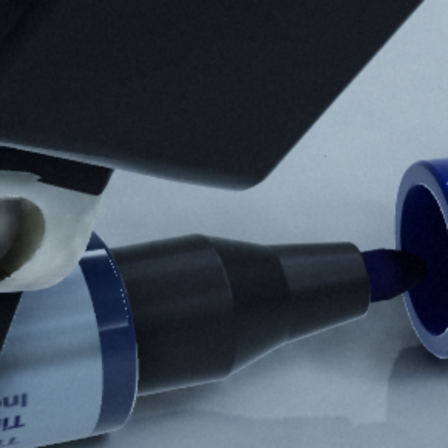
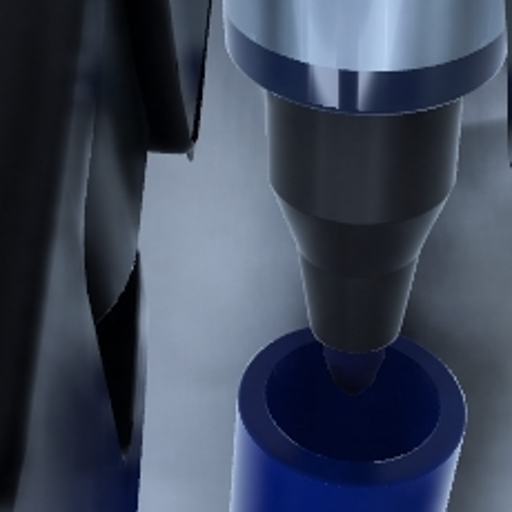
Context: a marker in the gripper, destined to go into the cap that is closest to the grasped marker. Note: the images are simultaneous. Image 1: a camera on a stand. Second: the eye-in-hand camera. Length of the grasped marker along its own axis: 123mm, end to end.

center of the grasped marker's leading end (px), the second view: (352, 390)
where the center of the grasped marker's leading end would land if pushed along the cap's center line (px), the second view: (352, 391)
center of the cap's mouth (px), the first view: (427, 259)
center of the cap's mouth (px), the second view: (353, 397)
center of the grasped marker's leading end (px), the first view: (426, 266)
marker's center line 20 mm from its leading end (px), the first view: (217, 304)
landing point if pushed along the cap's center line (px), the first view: (427, 266)

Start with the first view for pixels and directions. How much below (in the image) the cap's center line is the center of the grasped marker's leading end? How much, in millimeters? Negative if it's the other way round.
1

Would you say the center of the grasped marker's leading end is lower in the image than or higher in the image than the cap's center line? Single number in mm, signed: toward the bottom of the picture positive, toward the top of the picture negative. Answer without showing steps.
1
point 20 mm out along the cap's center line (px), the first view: (212, 289)
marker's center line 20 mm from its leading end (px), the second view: (361, 179)
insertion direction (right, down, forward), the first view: [0.92, -0.12, 0.37]

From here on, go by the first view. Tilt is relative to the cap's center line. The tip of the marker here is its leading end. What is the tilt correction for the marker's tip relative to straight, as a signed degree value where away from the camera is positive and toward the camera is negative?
-4°

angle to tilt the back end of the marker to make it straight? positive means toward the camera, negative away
-4°
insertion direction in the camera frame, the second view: [-0.11, 0.78, 0.61]
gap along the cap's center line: 0 mm
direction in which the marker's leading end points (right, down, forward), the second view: [-0.03, 0.79, 0.61]

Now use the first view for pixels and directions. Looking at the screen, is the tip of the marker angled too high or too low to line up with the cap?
Too high

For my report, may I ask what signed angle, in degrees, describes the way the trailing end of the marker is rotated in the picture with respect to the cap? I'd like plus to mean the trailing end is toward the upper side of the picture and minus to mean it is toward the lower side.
-2°

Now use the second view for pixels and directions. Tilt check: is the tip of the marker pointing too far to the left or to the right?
right

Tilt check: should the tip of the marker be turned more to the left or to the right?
left
